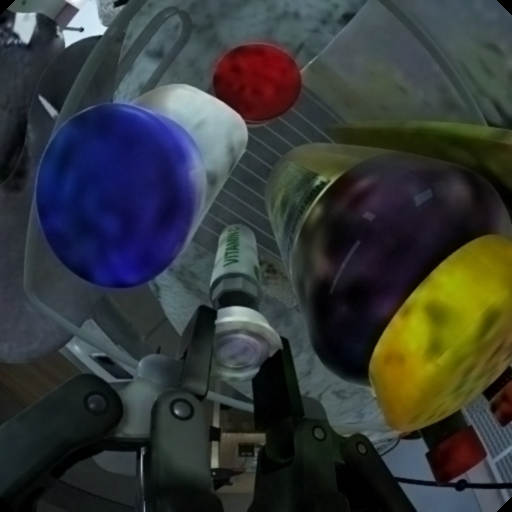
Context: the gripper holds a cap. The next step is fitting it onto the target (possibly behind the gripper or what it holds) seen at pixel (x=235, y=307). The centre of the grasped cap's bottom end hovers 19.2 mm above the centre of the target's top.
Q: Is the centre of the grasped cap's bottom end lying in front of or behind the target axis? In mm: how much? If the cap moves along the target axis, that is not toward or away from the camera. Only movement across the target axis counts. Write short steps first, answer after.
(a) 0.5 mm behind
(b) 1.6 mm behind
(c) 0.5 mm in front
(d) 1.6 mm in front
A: Leading end at (235, 333), target at (235, 307)
Gap along the axis ≈ 19.2 mm
Pushed straight on, it lands at (236, 304)
Its miss has a component of 2.5 px toward the viewer
Scale that way ≈ 1.61 px/mm
Offset = 2.5 / 1.61 = 1.6 mm
Answer: d
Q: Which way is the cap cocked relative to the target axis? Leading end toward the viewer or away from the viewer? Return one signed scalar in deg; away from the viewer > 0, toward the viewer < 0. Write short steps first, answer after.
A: If it were straight, the cap would be seen about 45° from end-on
It's seen about 41° from end-on
Its rear end leans 45 - 41 = 4° toward the viewer, so its leading end points away from the viewer
Answer: 4
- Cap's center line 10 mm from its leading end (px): (236, 350)
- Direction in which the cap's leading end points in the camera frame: [-0.09, -0.39, 0.91]
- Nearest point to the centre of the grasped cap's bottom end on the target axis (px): (235, 335)
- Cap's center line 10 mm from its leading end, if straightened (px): (235, 351)
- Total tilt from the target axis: 4°
